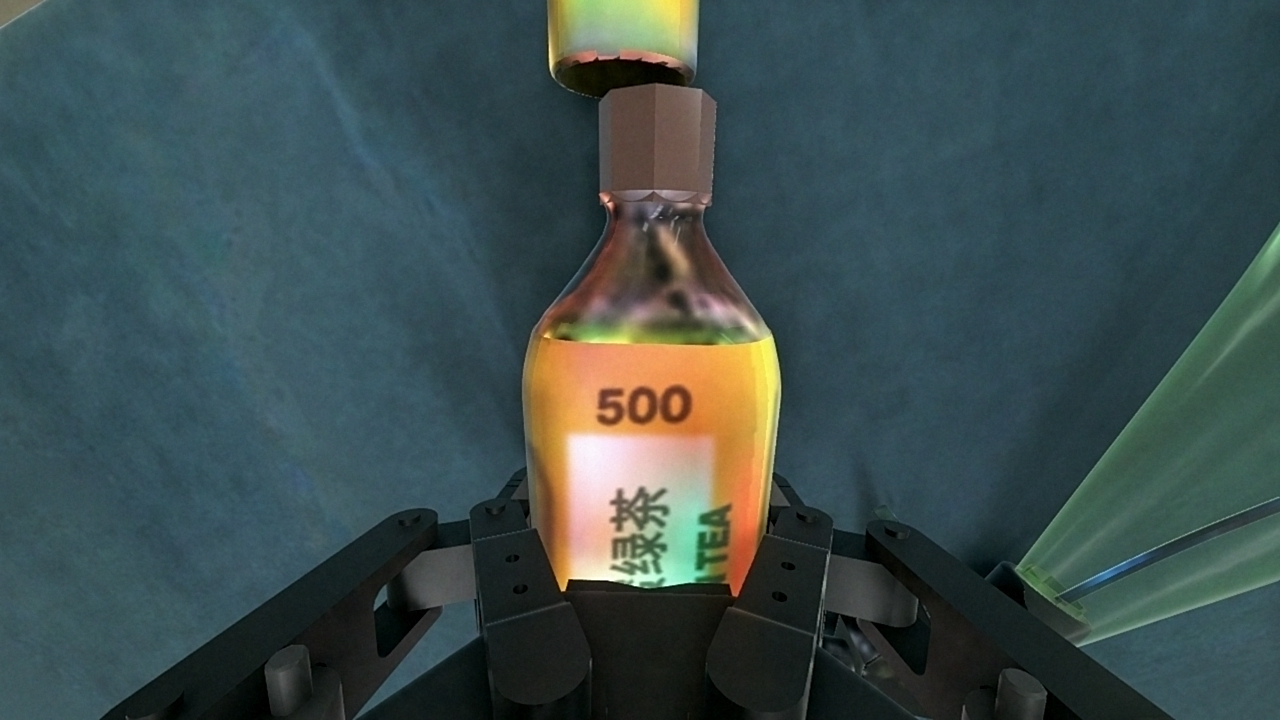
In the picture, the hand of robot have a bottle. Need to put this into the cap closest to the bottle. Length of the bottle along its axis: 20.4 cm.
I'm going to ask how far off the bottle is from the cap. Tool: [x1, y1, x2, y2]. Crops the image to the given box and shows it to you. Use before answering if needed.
[450, 60, 950, 560]
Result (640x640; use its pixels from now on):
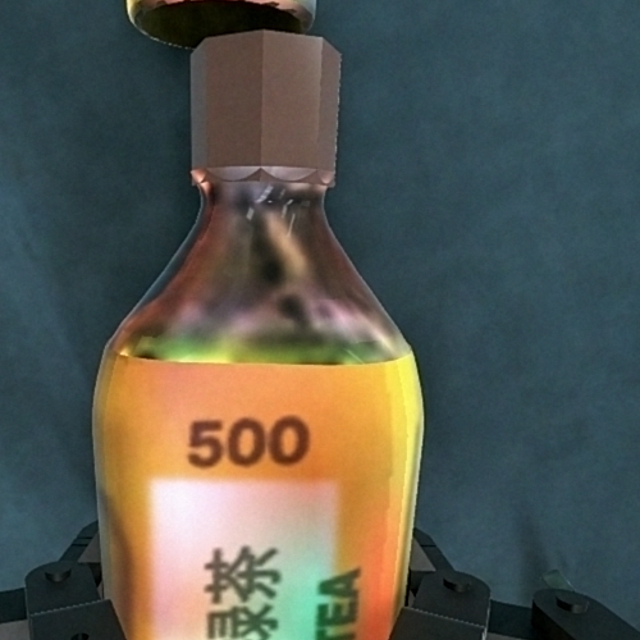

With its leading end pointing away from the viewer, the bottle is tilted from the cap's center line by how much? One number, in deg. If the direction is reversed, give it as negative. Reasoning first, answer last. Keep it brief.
If it were straight, the bottle would be seen about 76° from end-on
It's seen about 76° from end-on
Its rear end leans 76 - 76 = 0°
Answer: 0

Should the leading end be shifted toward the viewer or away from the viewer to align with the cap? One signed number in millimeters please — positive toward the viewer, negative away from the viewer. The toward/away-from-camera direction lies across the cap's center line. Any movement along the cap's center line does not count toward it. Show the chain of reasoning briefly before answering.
Leading end at (265, 54), cap at (221, 28)
Gap along the axis ≈ 3.5 mm
Pushed straight in, it lands at (265, 32)
Its miss has a component of 3.7 px away from the viewer
Scale that way ≈ 1.76 px/mm
Offset = 3.7 / 1.76 = 2.1 mm
Answer: 2.1

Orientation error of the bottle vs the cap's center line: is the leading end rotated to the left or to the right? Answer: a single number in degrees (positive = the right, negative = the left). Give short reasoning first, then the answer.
Leading end at (265, 54)
50 mm back along its center line: (259, 323)
If it were straight, that would be at (258, 322)
The difference has a component of 1.2 px to the right
At about 4.79 px/mm, that's 1.2 / 4.79 = 0.3 mm
Its rear end leans asin(0.3 / 50) = 0° that way
Answer: 0

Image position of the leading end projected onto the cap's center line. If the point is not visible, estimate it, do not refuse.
(221, 50)
